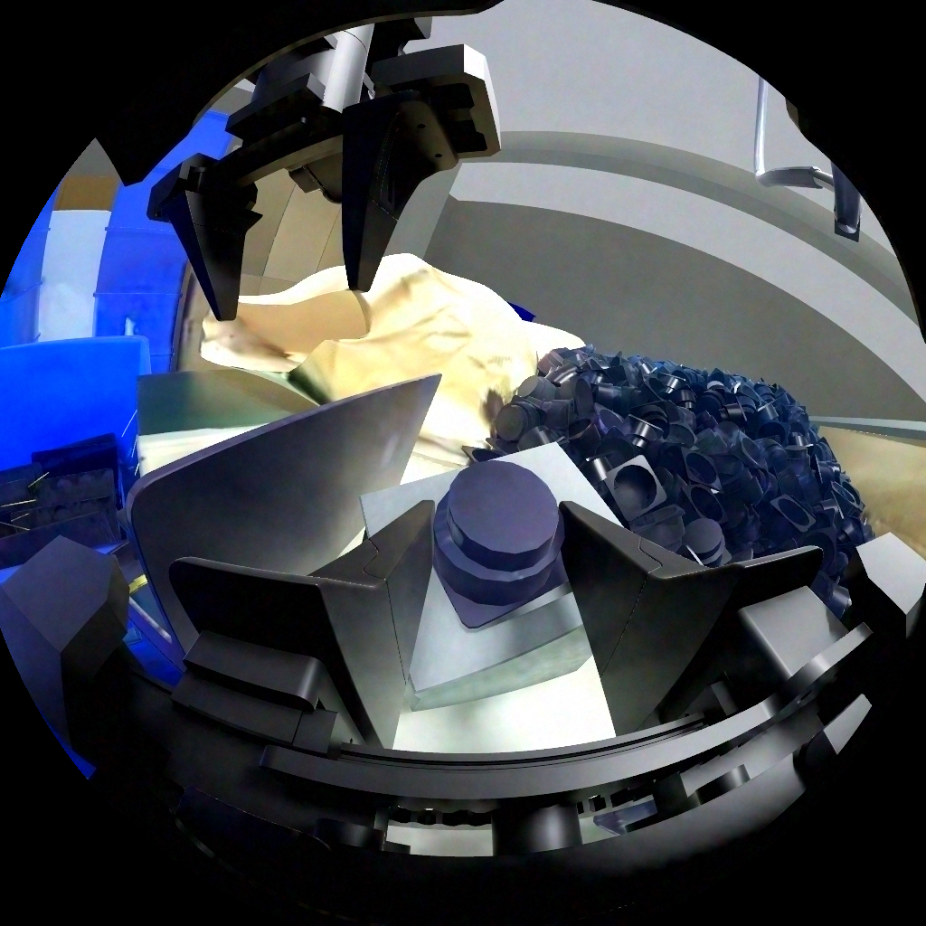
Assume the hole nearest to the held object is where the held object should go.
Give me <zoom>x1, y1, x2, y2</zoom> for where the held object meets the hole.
<zoom>350, 370, 650, 670</zoom>
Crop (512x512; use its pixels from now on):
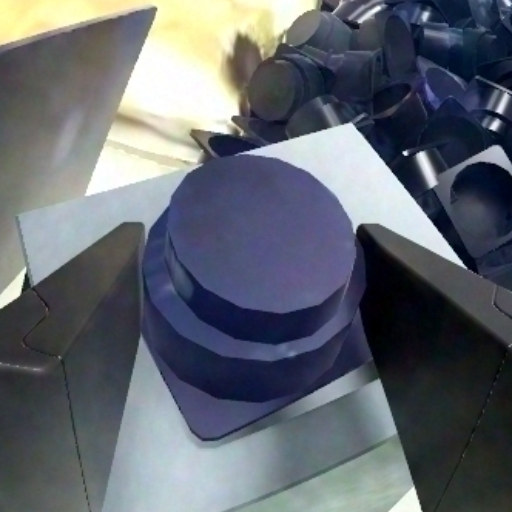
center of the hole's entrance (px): [261, 308]
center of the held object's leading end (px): [246, 313]
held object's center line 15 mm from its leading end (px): [253, 272]
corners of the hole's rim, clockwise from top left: [115, 254], [308, 195], [416, 360], [194, 455]
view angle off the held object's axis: 30.6°
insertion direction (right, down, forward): [0.00, 0.70, 0.71]
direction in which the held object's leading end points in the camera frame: [-0.01, 0.71, 0.70]
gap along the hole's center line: 0.9 mm
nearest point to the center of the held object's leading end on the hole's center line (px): [261, 306]
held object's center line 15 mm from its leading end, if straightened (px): [252, 273]
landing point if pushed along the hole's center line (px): [246, 315]
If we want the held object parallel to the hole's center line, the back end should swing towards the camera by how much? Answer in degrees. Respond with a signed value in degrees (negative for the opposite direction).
0.8
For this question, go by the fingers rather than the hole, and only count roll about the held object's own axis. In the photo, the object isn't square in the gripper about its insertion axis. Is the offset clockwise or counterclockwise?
Counterclockwise
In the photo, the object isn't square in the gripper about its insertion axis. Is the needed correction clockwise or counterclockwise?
Clockwise
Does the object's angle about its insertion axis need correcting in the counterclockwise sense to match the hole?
No.
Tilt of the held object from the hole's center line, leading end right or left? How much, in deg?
0.6° left
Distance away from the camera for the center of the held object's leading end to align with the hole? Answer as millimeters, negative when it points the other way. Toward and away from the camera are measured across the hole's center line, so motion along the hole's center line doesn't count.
2.1
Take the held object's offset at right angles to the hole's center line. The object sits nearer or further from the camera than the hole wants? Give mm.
Nearer, 2.1 mm.
